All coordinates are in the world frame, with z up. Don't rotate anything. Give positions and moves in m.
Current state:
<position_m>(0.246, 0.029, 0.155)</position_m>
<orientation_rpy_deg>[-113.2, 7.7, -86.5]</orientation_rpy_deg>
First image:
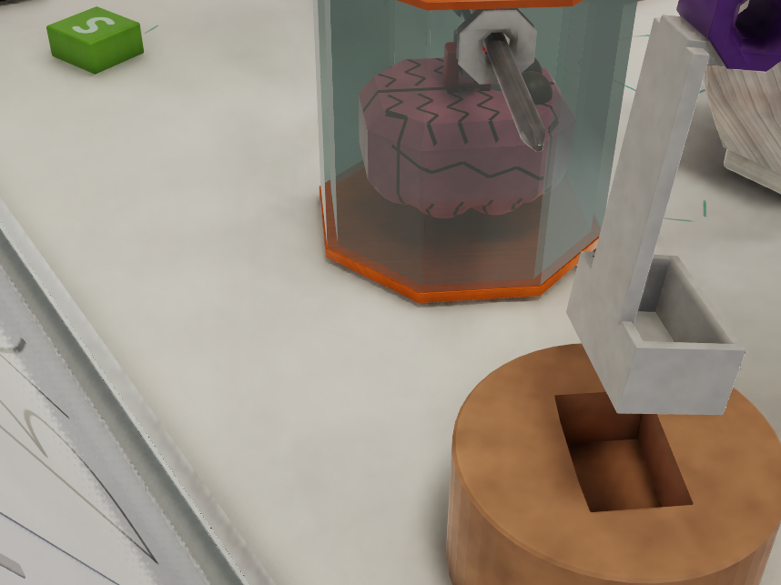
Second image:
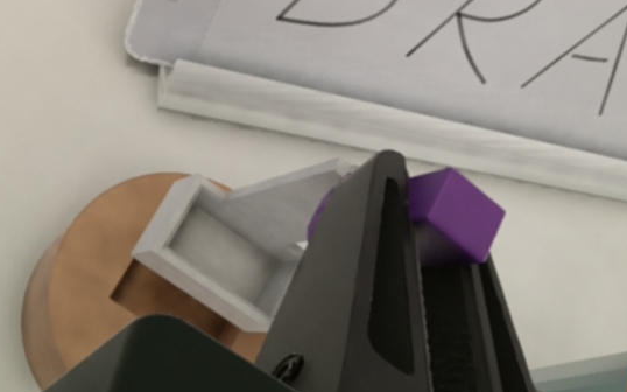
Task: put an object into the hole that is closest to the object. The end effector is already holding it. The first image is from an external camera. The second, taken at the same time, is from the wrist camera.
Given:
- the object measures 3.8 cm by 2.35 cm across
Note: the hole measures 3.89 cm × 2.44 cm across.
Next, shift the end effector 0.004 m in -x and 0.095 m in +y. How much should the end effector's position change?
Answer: (-0.004, 0.095, 0.000)

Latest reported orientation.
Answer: [-113.2, 7.7, -86.5]

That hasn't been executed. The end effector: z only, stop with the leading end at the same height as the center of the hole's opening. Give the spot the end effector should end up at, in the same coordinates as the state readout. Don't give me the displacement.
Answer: (0.246, 0.029, 0.123)
